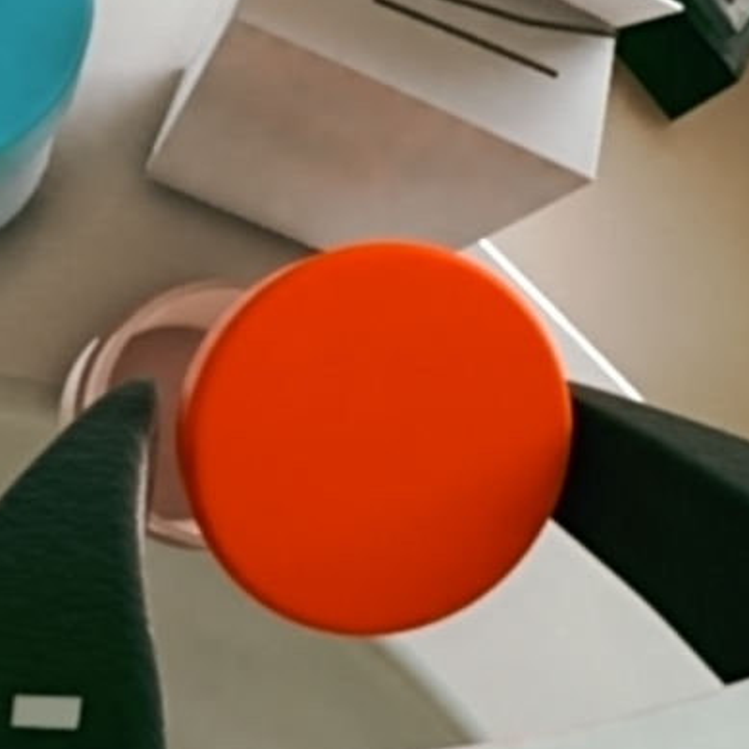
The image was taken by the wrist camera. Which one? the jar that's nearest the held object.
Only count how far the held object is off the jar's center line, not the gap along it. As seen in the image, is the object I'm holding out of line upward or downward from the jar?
downward

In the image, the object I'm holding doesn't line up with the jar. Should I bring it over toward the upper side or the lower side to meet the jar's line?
upper

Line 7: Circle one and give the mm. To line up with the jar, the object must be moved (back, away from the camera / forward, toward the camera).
Forward, toward the camera, 10.0 mm

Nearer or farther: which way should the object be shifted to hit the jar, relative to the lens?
Nearer

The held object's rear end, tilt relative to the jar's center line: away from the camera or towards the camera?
Towards

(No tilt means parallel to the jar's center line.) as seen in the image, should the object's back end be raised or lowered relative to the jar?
it should be raised.

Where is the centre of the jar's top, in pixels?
(230, 412)

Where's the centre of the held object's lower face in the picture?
(358, 431)

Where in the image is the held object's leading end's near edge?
(175, 455)

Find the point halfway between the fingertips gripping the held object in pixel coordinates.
(338, 418)

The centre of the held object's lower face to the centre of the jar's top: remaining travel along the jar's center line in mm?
Unclear when looking along the axis: about 20 to 39 mm. A look from the side would settle it.

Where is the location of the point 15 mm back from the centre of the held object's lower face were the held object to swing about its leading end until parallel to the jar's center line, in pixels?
(400, 426)

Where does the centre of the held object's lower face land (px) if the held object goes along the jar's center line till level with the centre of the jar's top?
(286, 439)
